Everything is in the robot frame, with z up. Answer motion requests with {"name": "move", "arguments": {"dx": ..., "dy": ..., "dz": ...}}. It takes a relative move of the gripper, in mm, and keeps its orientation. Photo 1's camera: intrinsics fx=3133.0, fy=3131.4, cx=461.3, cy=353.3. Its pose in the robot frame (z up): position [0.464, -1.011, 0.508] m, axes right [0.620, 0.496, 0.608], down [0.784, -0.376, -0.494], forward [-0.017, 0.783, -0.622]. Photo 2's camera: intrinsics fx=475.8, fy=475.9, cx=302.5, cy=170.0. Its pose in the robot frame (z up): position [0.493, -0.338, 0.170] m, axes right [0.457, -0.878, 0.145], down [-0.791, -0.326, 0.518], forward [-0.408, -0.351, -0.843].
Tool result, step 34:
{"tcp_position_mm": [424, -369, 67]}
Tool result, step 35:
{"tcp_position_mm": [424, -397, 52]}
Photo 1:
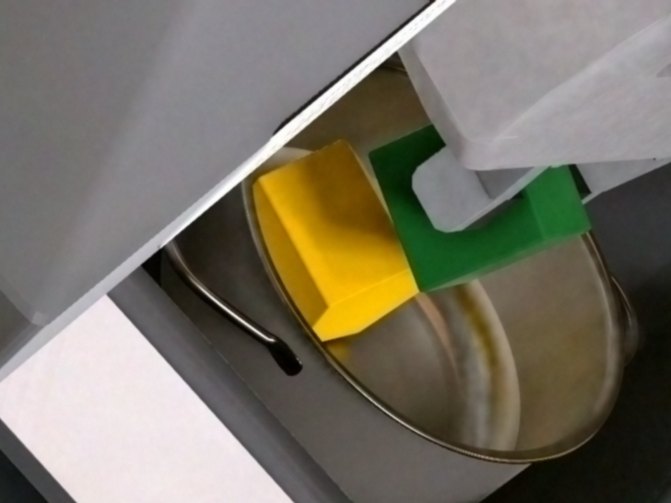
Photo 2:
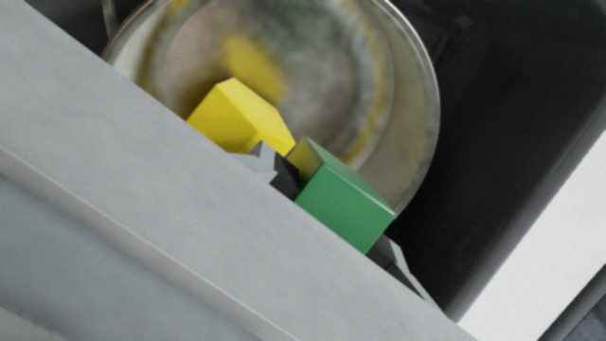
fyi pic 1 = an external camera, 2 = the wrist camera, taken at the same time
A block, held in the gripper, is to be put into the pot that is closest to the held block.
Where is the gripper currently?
[424, -397, 52]

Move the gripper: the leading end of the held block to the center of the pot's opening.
{"name": "move", "arguments": {"dx": 9, "dy": 14, "dz": -12}}

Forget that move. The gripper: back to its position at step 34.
{"name": "move", "arguments": {"dx": 0, "dy": 28, "dz": 15}}

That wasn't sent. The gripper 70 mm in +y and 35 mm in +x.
{"name": "move", "arguments": {"dx": 35, "dy": 70, "dz": 0}}
